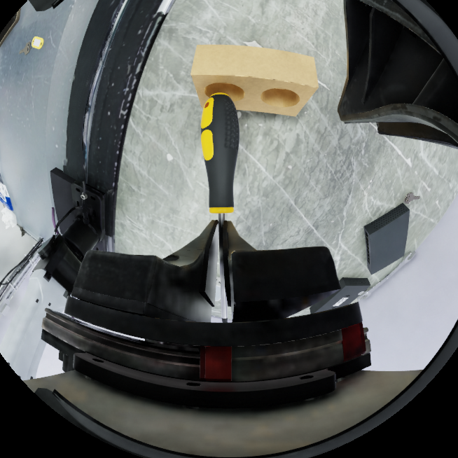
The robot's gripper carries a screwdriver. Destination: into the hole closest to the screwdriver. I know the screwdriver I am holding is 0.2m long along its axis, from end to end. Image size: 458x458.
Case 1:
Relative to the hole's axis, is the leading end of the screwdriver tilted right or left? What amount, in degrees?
5° left

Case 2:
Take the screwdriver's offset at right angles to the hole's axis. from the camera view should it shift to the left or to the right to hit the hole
to the right

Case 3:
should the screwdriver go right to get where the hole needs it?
yes

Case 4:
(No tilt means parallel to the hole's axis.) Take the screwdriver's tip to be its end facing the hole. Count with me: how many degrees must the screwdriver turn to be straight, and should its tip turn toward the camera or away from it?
5 degrees, toward the camera.

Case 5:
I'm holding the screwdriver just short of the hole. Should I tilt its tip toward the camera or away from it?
Toward the camera.

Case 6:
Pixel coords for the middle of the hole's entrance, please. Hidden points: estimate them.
(224, 93)

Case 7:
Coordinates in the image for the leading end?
(219, 97)

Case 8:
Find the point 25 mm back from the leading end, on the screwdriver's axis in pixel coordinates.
(219, 121)

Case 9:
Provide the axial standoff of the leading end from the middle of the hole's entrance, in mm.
3.9

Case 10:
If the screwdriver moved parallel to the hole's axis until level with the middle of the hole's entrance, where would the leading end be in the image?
(220, 93)
